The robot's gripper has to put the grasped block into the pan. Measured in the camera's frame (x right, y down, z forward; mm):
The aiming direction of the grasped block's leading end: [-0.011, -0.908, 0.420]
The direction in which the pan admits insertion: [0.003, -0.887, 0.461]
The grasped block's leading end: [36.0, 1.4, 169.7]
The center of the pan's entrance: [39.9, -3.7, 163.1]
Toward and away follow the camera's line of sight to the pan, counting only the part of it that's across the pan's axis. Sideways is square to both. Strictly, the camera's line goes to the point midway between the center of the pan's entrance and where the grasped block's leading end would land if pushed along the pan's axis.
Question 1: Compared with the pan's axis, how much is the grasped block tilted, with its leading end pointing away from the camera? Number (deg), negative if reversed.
-3
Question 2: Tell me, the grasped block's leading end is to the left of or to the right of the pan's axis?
Left
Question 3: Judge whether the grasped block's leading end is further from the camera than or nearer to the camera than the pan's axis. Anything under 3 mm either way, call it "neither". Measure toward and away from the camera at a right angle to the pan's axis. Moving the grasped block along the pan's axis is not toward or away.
Further
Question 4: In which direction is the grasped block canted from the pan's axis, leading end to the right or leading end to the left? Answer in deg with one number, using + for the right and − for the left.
0
